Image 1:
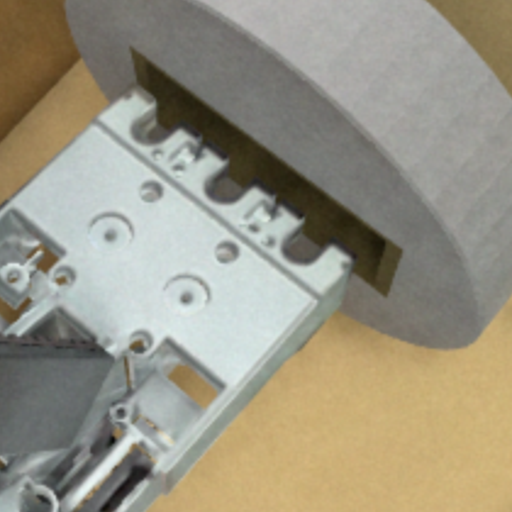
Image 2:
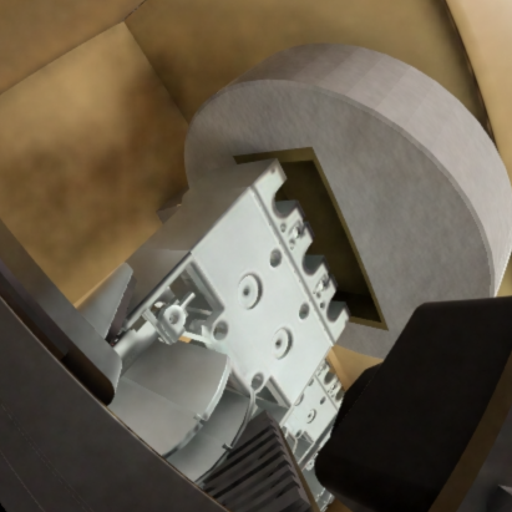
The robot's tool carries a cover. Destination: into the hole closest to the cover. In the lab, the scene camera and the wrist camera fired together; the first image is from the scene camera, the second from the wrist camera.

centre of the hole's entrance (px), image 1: [261, 174]
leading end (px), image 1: [239, 194]
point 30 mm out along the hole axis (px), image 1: [185, 260]
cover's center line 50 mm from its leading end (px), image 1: [110, 327]
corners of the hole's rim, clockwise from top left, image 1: [143, 59], [386, 241], [373, 285], [155, 118]
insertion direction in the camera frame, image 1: [0.64, -0.72, 0.26]
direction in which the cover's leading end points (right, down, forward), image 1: [0.65, -0.68, 0.35]
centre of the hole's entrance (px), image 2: [316, 248]
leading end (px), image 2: [284, 245]
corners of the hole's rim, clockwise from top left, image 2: [241, 165], [312, 159], [382, 322], [317, 308]
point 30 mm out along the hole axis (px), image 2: [270, 305]
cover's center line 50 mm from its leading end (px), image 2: [208, 343]
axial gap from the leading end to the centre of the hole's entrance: 4.4 mm
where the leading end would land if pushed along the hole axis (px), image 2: [291, 238]
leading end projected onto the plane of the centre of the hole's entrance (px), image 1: [249, 182]

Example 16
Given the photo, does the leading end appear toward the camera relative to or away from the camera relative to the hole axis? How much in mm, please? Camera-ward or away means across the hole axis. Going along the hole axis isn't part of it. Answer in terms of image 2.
away, 6.3 mm

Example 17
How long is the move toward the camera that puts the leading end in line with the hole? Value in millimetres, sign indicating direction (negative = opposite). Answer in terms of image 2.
+6.3

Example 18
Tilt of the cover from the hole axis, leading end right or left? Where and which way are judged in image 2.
left

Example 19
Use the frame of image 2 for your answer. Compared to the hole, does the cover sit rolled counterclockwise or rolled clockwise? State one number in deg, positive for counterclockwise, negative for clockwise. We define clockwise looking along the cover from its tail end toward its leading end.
+0.1

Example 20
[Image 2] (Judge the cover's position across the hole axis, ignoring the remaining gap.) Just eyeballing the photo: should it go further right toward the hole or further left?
It should go further right.

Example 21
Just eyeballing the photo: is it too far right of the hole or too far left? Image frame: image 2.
It's too far left.

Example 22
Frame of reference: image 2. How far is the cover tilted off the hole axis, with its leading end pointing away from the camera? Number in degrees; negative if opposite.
+5.2

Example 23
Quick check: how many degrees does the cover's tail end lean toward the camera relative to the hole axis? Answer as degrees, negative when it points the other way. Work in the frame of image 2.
+5.2
